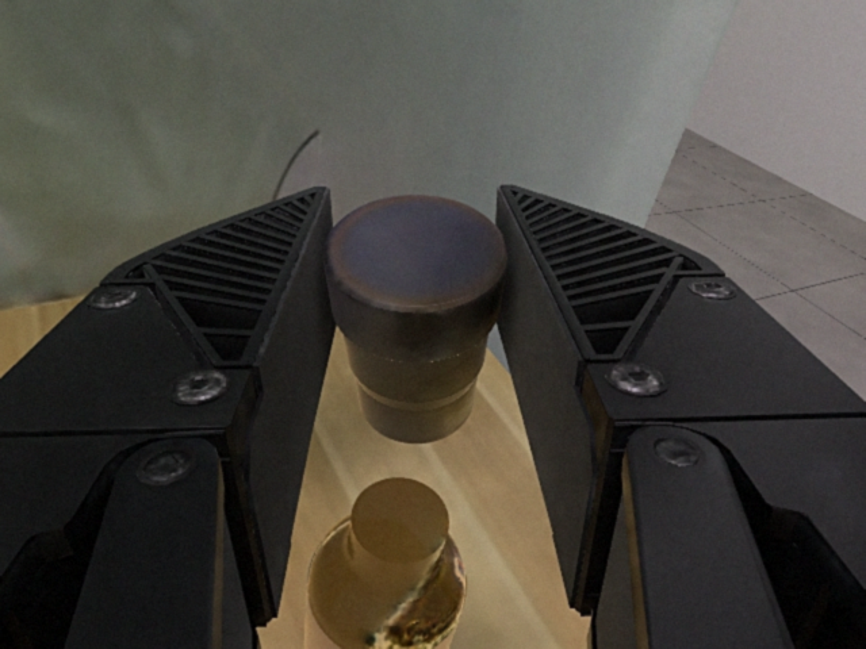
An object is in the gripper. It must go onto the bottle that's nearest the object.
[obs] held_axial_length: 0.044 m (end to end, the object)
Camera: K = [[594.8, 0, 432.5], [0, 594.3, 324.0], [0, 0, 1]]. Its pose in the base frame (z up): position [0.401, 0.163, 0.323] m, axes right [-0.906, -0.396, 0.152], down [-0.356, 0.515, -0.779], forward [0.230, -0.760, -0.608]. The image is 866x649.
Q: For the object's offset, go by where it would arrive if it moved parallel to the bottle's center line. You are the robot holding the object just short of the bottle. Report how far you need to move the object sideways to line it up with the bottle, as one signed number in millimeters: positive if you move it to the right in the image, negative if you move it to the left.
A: +2 mm

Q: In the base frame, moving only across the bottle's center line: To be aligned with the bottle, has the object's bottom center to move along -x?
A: Yes

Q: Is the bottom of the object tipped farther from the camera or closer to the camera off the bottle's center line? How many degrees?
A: 9.9° farther

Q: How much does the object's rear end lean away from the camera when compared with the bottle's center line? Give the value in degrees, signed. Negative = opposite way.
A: -9.9

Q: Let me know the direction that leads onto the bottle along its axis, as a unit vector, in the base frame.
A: [0.00, 0.00, -1.00]

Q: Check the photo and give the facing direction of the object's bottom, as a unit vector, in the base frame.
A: [-0.07, -0.20, -0.98]

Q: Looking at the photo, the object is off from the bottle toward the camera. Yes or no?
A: No

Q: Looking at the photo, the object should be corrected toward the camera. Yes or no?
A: Yes

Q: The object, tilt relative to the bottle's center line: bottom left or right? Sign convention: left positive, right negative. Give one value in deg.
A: -7.0

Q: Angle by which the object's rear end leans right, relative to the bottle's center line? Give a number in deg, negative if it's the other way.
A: -7.0

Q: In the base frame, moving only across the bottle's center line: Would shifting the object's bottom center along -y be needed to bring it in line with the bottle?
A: No

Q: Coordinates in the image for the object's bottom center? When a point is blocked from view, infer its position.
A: (416, 395)

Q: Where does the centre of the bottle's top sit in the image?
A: (400, 517)

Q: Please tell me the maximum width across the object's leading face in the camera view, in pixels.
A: 115

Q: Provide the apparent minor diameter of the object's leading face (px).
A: 92

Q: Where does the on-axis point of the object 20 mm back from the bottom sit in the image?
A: (415, 338)

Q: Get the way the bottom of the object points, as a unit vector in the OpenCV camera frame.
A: [-0.01, 0.68, 0.73]

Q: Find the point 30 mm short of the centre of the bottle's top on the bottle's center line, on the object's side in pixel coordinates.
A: (416, 439)

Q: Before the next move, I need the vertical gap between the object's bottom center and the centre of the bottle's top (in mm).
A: 33

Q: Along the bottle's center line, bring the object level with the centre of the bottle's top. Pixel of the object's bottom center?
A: (399, 484)

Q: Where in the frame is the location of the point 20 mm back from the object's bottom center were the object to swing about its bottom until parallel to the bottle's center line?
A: (429, 328)
